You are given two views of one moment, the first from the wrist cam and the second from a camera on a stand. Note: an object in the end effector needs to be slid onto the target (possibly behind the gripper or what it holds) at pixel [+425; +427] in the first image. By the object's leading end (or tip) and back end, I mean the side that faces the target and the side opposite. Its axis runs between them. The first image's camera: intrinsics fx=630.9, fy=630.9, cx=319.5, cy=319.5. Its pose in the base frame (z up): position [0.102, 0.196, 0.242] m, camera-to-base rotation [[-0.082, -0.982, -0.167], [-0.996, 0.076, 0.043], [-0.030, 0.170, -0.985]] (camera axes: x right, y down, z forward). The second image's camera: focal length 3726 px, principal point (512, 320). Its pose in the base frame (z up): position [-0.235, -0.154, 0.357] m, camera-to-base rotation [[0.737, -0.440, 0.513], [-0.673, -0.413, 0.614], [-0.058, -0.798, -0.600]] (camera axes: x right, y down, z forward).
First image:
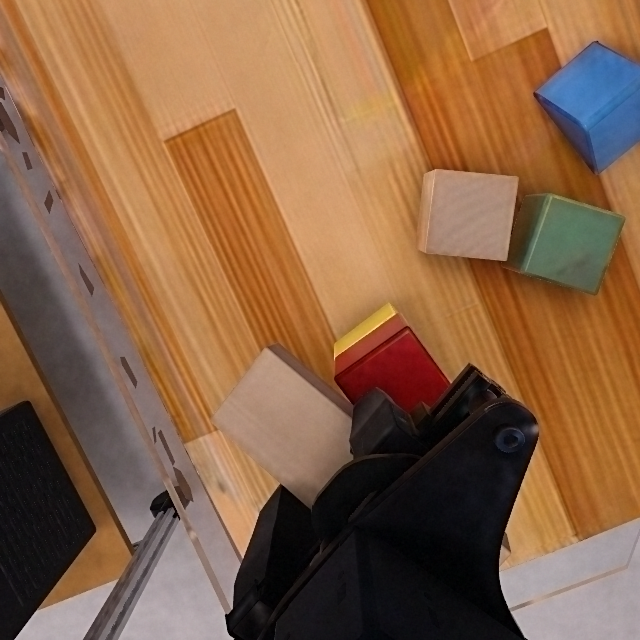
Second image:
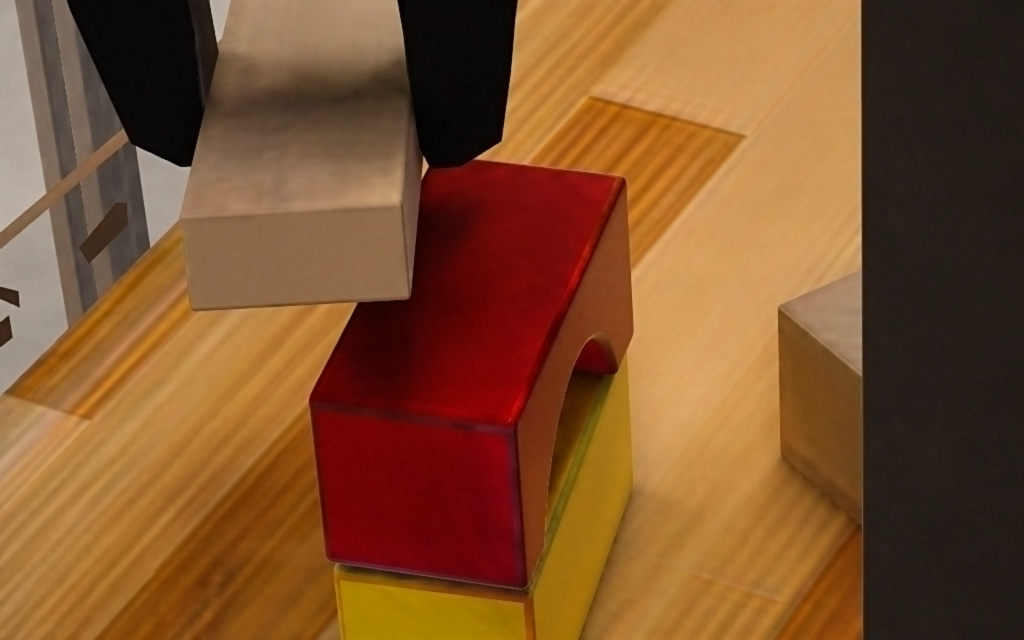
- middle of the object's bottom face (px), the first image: (359, 469)
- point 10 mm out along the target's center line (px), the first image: (429, 438)
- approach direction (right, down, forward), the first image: [0.03, -0.17, 0.98]
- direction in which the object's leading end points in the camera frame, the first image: [0.20, -0.05, 0.98]
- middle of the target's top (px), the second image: (472, 280)
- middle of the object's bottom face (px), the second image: (320, 175)
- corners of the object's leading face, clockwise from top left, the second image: (243, 68), (433, 56), (411, 301), (190, 314)
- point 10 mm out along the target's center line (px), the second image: (467, 223)
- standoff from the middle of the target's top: 11.7 mm
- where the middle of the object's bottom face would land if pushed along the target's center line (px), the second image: (328, 242)
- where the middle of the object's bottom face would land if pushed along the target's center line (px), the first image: (358, 455)
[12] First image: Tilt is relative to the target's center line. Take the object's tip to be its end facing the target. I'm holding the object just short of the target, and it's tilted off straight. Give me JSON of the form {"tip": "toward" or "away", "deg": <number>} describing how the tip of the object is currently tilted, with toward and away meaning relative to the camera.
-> {"tip": "away", "deg": 9}
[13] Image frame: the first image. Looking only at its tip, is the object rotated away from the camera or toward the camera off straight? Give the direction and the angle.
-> Away from the camera, 9°
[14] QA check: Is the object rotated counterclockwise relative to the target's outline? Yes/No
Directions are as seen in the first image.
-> Yes
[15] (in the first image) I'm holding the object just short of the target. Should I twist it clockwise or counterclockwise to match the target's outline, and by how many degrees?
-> Clockwise, 16 degrees.
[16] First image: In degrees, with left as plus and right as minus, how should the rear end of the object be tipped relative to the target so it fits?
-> -8°
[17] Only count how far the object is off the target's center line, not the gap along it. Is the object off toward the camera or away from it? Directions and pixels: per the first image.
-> away
